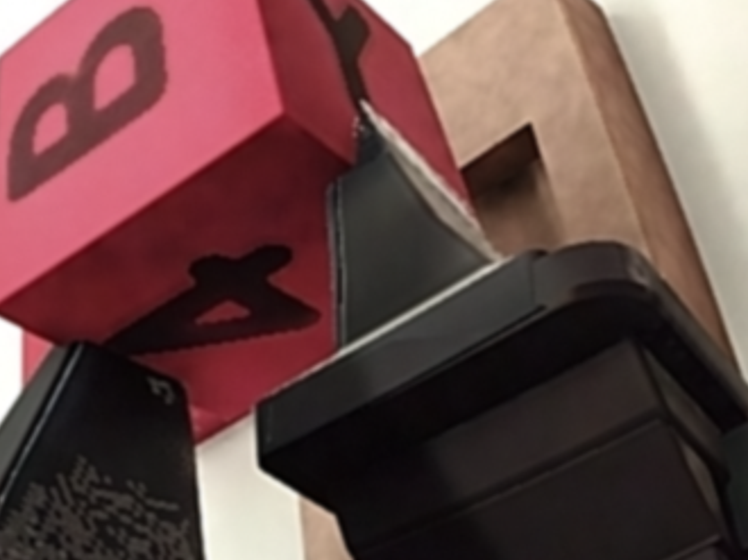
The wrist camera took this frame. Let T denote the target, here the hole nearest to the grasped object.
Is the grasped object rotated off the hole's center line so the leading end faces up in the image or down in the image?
down

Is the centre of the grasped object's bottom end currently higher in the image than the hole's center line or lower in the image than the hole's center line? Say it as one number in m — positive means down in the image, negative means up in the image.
-0.0046

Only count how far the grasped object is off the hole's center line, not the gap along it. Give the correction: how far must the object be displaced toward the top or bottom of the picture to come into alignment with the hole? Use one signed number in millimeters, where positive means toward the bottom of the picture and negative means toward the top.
+4.6 mm

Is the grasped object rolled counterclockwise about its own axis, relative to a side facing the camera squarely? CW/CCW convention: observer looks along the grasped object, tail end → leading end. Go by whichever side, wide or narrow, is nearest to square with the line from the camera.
no

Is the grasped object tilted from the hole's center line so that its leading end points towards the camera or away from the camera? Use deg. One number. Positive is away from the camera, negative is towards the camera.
5.3

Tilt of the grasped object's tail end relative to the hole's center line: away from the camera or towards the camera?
towards

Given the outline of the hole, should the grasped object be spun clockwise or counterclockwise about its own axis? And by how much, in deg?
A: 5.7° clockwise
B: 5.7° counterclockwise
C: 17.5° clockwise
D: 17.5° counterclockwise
A

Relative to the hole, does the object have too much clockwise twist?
No.
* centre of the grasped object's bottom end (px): [325, 228]
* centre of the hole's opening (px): [446, 311]
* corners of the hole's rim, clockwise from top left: [324, 254], [531, 120], [608, 382], [355, 498]
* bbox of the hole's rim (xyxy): [324, 120, 608, 498]
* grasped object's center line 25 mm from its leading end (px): [226, 161]
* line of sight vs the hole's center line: 42.6°
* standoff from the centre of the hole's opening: 0.0354 m
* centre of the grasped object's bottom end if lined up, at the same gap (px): [313, 253]
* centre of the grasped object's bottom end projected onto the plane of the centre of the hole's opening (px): [457, 289]
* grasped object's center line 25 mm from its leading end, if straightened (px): [210, 173]
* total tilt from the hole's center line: 8.1°
